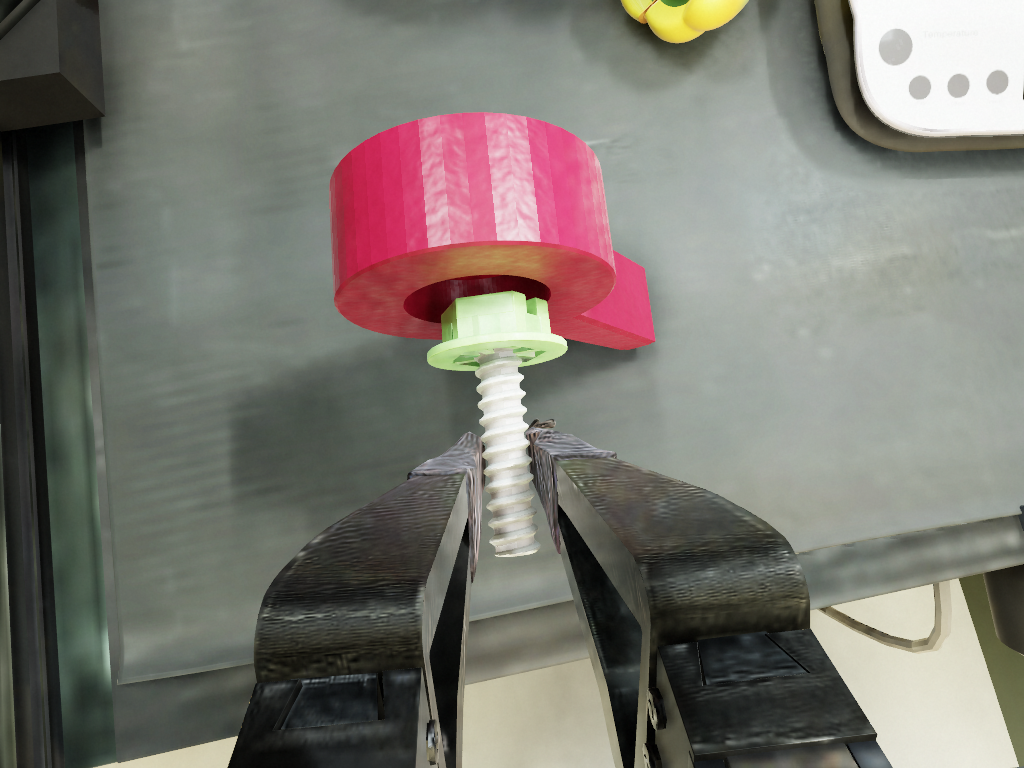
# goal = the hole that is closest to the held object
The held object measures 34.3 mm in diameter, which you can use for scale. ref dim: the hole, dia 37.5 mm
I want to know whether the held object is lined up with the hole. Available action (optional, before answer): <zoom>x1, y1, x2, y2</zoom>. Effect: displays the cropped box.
<zoom>280, 180, 710, 610</zoom>
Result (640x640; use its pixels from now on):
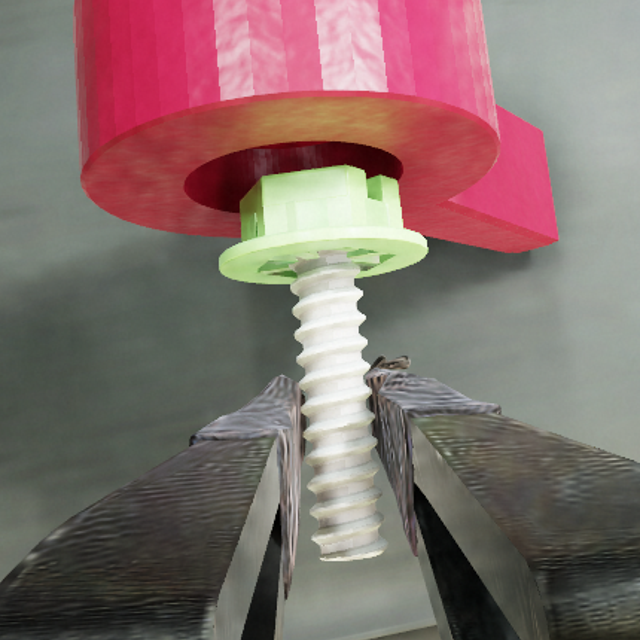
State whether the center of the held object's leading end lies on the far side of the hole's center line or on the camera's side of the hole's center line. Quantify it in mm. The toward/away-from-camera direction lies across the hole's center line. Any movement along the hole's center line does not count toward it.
camera's side, 3 mm
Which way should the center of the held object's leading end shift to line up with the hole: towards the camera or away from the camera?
away
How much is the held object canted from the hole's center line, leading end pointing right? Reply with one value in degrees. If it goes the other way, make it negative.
0
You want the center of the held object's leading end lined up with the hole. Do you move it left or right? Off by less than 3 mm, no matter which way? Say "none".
left
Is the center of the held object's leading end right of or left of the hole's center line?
right
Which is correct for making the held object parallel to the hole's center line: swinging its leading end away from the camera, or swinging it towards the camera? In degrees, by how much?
away, 2°
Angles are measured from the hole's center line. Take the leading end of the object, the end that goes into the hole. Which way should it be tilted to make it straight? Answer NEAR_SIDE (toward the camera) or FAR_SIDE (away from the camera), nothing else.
FAR_SIDE
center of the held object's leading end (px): [317, 189]
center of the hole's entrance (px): [294, 182]
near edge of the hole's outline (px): [289, 142]
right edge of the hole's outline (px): [403, 172]
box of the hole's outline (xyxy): [183, 141, 403, 214]
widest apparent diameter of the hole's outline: 220 px
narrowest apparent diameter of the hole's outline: 72 px
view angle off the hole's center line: 71°
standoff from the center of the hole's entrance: 3 mm
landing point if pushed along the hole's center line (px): [315, 174]
